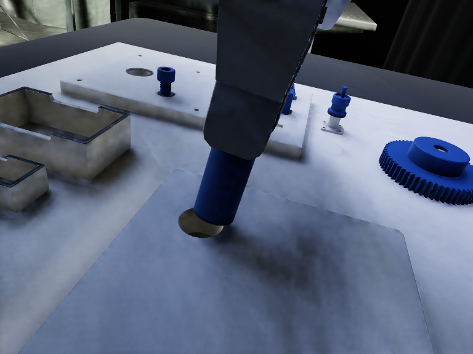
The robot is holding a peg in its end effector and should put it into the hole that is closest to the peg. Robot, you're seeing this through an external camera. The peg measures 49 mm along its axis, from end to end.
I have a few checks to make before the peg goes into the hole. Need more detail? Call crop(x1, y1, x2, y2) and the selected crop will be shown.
crop(140, 140, 270, 270)
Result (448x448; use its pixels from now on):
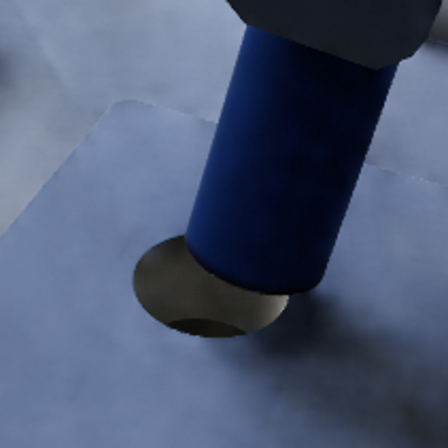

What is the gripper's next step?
Tilt the peg's upper end 8 degrees left and 10 degrees toward the camera, pivoting on its leading end. Move the peg 4.2 mm left and 1.3 mm away from the camera. Then push it straight in.

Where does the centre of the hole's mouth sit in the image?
[211, 282]

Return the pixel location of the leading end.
[253, 256]

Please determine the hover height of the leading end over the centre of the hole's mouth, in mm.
5.5 mm

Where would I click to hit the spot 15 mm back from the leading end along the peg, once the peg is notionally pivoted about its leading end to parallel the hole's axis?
[271, 143]

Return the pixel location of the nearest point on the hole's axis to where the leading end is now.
[216, 243]

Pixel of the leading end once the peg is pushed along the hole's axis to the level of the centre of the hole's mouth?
[247, 294]

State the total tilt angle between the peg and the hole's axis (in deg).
13 degrees
